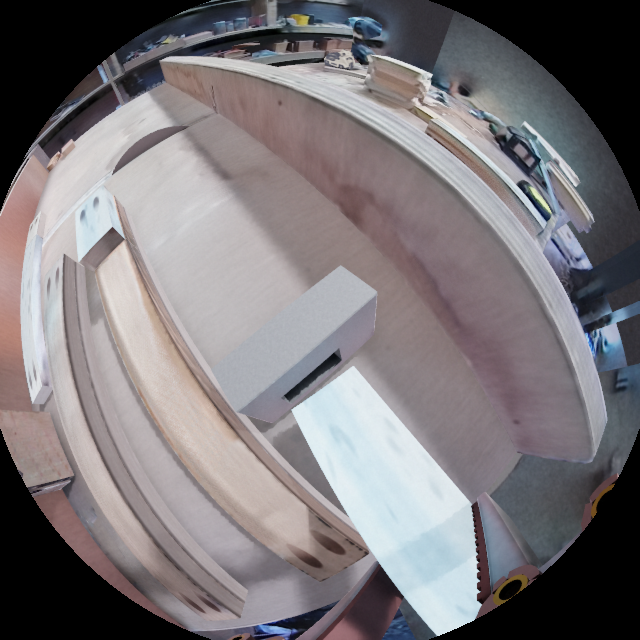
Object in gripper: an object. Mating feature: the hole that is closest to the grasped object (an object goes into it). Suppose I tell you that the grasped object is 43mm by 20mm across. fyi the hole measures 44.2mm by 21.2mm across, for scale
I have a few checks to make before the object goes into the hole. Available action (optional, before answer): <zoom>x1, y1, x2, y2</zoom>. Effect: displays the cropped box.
<zoom>220, 330, 490, 600</zoom>
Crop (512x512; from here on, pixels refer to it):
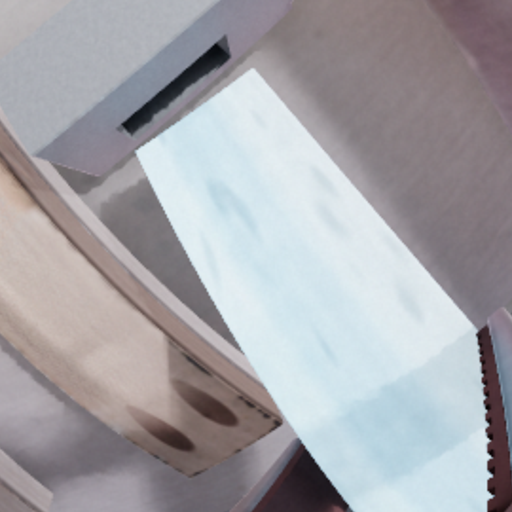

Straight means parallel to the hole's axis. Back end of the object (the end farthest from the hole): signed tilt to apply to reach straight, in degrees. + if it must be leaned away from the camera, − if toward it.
20°

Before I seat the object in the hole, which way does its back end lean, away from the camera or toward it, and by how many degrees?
Toward the camera, by 20 degrees.

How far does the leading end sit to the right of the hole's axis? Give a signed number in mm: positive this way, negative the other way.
0

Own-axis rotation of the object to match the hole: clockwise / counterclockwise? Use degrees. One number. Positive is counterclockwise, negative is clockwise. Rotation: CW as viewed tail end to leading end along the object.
-4

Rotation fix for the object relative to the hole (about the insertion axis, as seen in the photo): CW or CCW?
CW

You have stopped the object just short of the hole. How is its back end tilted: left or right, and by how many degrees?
Left, 8°

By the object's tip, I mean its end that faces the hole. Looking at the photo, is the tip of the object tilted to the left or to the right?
To the right.

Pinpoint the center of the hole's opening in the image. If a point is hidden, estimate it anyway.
x=177, y=91

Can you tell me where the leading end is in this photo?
x=206, y=124

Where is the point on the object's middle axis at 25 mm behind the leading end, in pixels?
x=247, y=185

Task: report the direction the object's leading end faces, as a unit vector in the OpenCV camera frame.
[-0.43, -0.49, 0.76]

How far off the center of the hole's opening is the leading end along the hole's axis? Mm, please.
14 mm

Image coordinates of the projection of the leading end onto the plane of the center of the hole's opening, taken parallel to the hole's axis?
x=176, y=91
